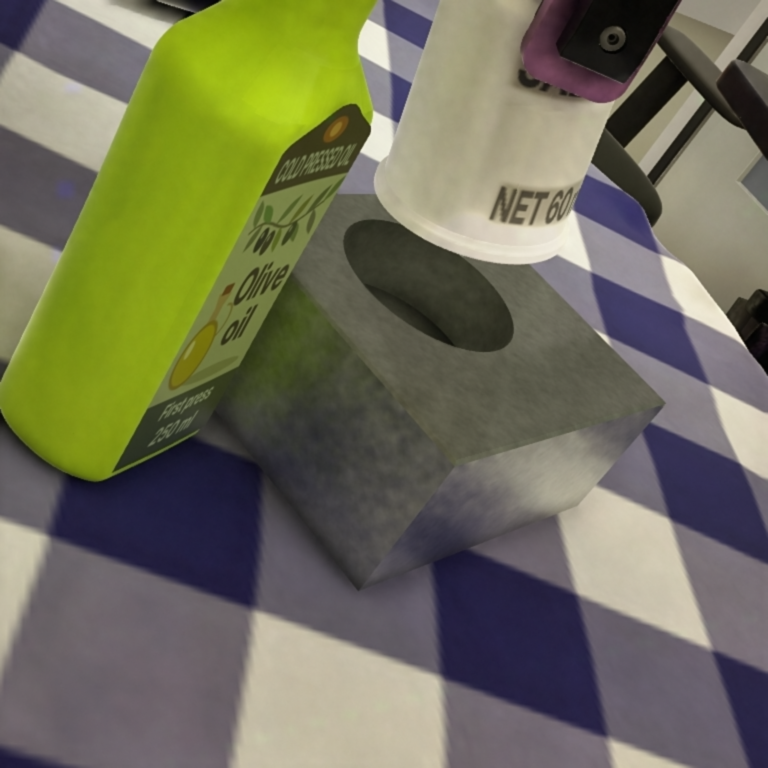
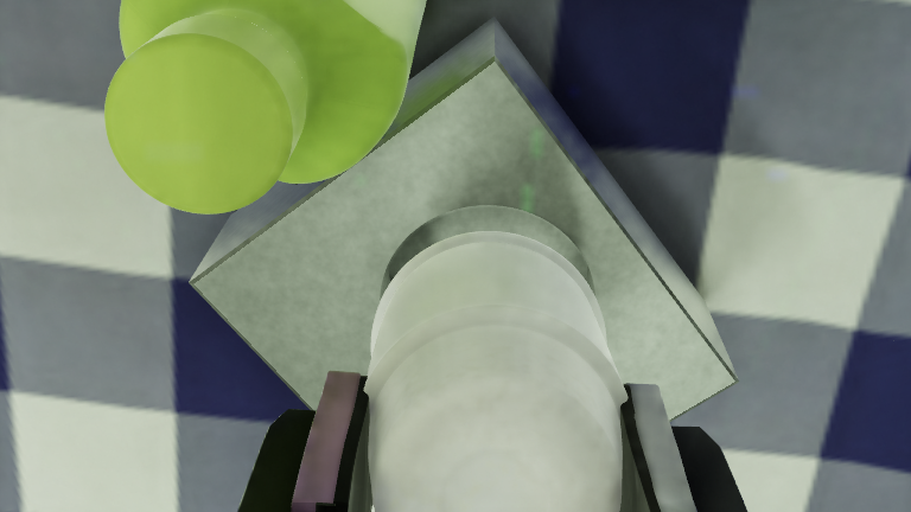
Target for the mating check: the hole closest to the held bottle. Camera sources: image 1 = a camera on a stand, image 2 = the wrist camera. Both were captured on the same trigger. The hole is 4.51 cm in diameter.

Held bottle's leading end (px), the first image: [470, 208]
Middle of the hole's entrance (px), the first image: [430, 283]
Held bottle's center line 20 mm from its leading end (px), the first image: [500, 126]
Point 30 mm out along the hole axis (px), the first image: [501, 179]
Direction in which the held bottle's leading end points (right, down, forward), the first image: [-0.27, 0.77, 0.57]
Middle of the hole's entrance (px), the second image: [487, 305]
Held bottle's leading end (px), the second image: [488, 345]
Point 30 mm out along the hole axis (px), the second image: [487, 380]
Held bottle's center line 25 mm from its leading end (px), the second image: [490, 386]
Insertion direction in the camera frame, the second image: [0.03, -0.41, 0.91]
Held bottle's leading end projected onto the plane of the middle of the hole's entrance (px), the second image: [488, 296]
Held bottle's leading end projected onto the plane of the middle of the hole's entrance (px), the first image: [422, 279]

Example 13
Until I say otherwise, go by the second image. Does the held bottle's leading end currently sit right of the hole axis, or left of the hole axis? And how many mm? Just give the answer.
0.2 mm right

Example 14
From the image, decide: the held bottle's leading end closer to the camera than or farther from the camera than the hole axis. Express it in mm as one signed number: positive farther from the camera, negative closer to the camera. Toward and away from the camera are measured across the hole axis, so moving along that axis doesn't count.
-2.2

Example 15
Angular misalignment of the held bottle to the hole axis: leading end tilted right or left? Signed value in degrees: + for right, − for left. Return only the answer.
-1

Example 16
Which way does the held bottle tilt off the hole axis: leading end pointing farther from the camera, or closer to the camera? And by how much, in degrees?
14° farther

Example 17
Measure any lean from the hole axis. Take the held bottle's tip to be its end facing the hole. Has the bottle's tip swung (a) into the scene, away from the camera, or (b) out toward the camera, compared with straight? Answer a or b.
a

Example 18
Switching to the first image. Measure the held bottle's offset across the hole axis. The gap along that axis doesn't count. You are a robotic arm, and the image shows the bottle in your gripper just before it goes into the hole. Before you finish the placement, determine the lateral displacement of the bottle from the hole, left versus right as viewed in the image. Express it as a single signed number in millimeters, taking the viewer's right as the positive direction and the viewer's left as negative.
-2.1 mm

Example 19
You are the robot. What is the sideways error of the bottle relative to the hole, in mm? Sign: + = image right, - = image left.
-2.1 mm
